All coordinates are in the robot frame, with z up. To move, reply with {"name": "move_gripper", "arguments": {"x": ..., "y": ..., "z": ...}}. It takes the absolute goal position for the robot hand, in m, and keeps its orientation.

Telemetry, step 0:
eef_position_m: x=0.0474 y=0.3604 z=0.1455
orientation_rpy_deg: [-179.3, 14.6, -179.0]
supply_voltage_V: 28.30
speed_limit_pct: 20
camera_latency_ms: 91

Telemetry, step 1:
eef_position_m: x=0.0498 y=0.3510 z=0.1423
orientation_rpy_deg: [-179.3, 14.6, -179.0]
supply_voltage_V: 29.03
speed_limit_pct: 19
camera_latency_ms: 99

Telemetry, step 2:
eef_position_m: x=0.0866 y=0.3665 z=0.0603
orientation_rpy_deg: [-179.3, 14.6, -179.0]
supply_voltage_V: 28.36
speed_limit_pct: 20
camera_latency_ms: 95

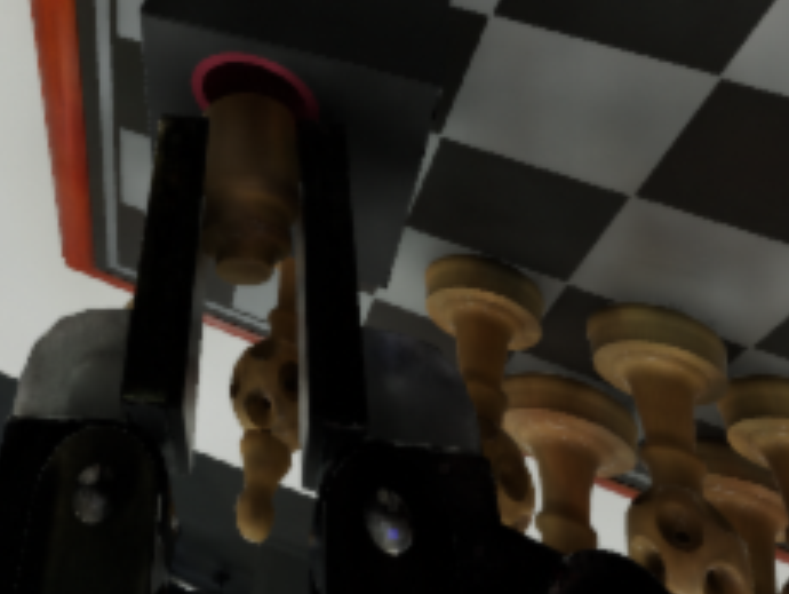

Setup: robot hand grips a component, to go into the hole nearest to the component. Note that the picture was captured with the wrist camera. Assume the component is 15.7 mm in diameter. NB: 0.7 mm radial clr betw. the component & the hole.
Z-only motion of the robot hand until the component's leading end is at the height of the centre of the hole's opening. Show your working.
Now at x=0.0866 y=0.3665 z=0.0603
Move by x=0.0000 y=0.0000 z=-0.0020
x: 0.0866 + 0.0000 = 0.0866
y: 0.3665 + 0.0000 = 0.3665
z: 0.0603 - 0.0020 = 0.0583
So: {"name": "move_gripper", "arguments": {"x": 0.0866, "y": 0.3665, "z": 0.0583}}
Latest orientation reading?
[-179.3, 14.6, -179.0]
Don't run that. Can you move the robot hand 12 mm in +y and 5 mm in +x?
{"name": "move_gripper", "arguments": {"x": 0.0916, "y": 0.3785, "z": 0.0603}}
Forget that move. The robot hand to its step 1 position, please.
{"name": "move_gripper", "arguments": {"x": 0.0498, "y": 0.3510, "z": 0.1423}}
